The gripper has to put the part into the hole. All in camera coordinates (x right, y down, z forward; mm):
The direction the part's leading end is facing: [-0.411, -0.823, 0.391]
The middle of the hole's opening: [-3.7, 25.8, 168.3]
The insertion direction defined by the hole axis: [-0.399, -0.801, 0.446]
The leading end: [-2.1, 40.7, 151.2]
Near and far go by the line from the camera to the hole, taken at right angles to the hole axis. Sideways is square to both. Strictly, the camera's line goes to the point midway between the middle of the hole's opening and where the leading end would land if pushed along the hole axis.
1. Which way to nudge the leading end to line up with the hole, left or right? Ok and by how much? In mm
Right, 6.2 mm
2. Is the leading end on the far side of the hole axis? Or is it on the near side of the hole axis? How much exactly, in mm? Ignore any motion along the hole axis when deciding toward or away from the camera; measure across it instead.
Near side, 8.4 mm
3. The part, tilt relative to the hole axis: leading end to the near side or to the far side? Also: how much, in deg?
Near side, 3 degrees
